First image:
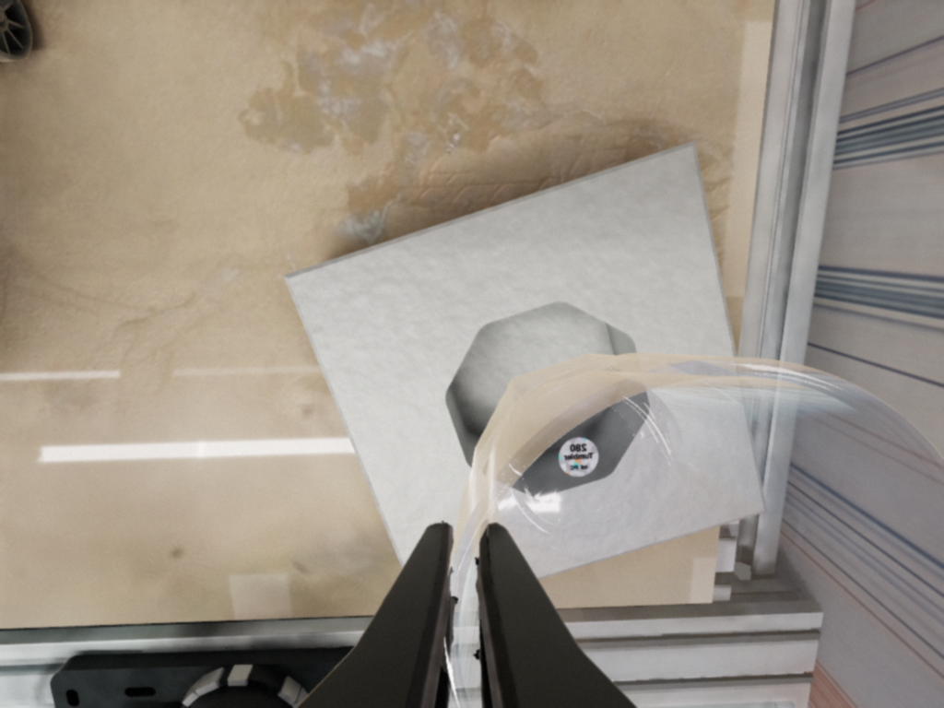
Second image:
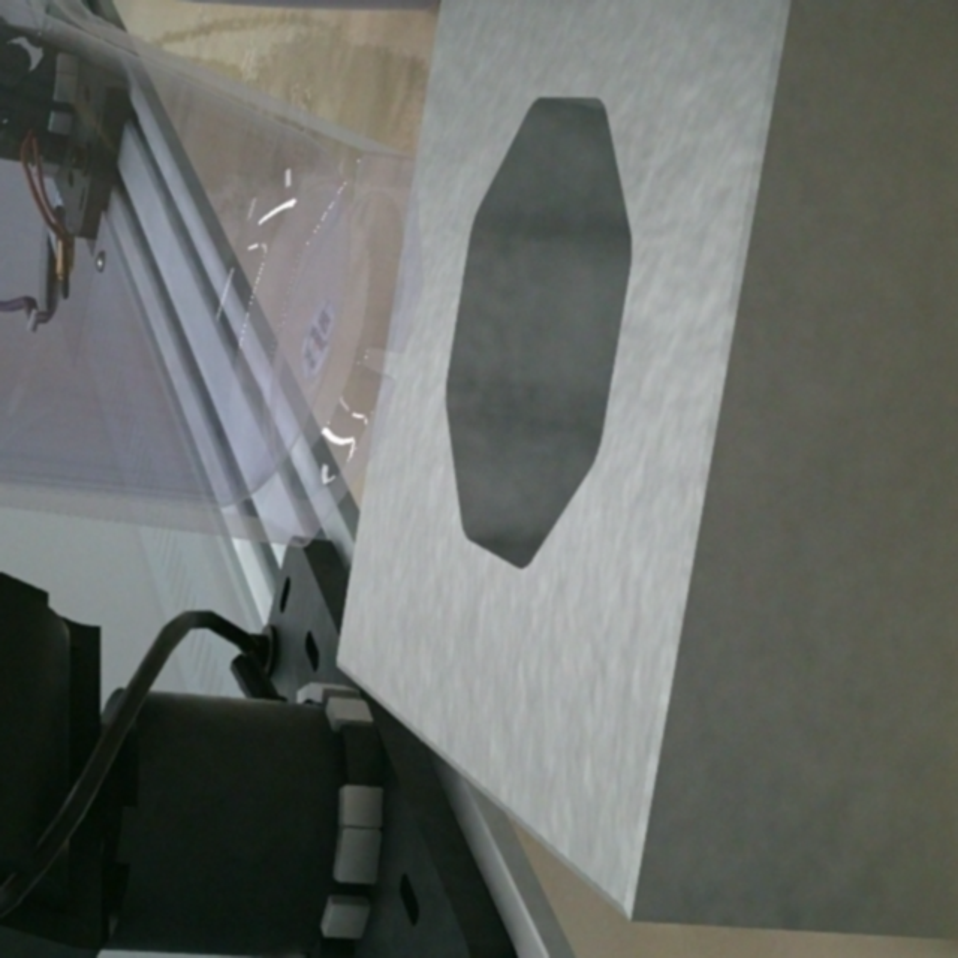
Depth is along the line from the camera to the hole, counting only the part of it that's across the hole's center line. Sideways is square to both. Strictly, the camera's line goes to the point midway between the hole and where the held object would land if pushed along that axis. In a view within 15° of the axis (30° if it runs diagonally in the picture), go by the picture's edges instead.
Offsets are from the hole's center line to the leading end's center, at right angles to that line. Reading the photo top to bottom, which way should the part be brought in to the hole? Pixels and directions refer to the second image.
Toward the top
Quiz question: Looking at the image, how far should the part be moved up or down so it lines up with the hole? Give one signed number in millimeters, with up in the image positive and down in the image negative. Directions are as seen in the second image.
+7 mm
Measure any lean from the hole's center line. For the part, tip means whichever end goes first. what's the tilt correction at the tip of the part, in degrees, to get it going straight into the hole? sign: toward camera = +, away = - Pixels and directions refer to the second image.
+3°
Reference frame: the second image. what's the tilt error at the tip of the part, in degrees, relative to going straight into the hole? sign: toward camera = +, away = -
-3°
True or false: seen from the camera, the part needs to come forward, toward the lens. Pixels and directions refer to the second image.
False
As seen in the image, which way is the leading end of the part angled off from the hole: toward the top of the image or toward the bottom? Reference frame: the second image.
bottom
